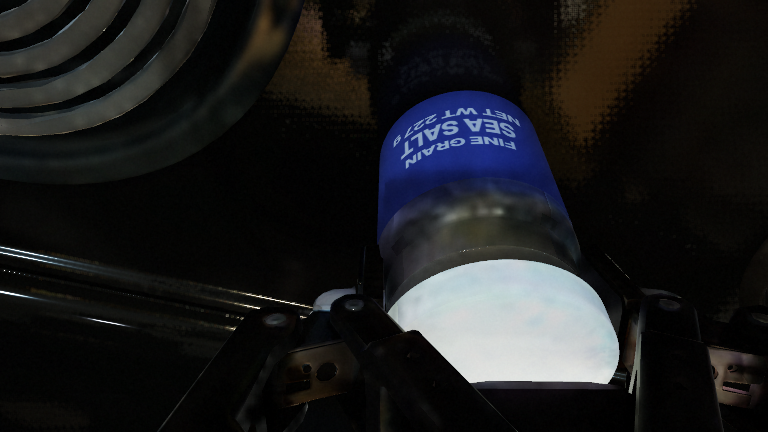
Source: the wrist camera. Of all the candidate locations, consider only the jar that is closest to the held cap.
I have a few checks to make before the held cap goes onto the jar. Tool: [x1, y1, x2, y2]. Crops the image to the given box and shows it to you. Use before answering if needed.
[260, 42, 650, 432]
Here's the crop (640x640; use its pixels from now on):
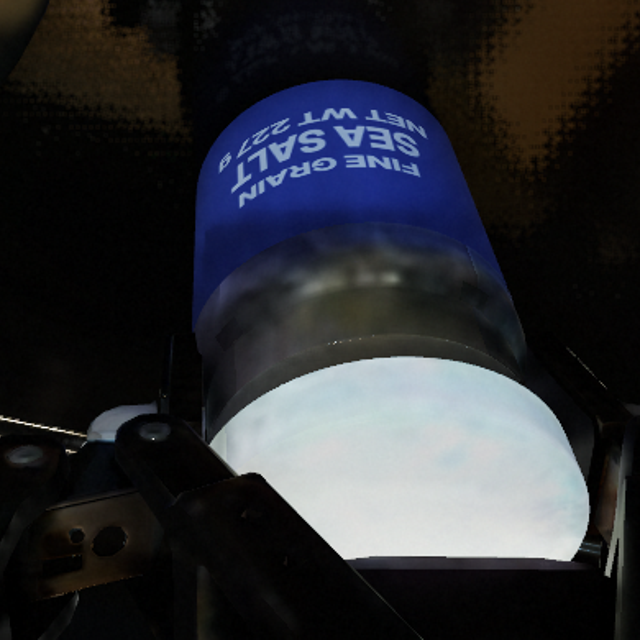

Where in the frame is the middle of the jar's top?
(369, 452)

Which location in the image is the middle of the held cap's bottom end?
(377, 490)

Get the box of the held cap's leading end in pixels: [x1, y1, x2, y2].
[194, 355, 567, 592]

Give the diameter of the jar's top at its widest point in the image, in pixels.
331

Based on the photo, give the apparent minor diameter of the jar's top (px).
200

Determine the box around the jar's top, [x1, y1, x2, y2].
[208, 336, 536, 540]

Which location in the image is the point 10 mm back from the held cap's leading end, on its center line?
(387, 539)

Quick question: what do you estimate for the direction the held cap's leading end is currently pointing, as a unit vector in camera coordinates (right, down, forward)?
[0.00, -0.61, 0.79]

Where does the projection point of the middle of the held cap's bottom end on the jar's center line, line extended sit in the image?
(374, 475)

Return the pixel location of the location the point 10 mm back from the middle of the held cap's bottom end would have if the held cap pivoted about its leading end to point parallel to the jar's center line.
(387, 541)

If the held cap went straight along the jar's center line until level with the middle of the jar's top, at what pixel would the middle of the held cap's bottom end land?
(372, 467)

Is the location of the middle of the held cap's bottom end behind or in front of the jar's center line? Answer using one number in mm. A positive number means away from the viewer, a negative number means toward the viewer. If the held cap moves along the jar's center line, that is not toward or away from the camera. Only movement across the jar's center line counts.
4.7

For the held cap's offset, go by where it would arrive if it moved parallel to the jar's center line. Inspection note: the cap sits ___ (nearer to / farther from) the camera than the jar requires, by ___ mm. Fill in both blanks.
Farther from, 4.7 mm

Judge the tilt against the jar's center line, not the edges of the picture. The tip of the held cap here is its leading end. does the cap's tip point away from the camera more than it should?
yes
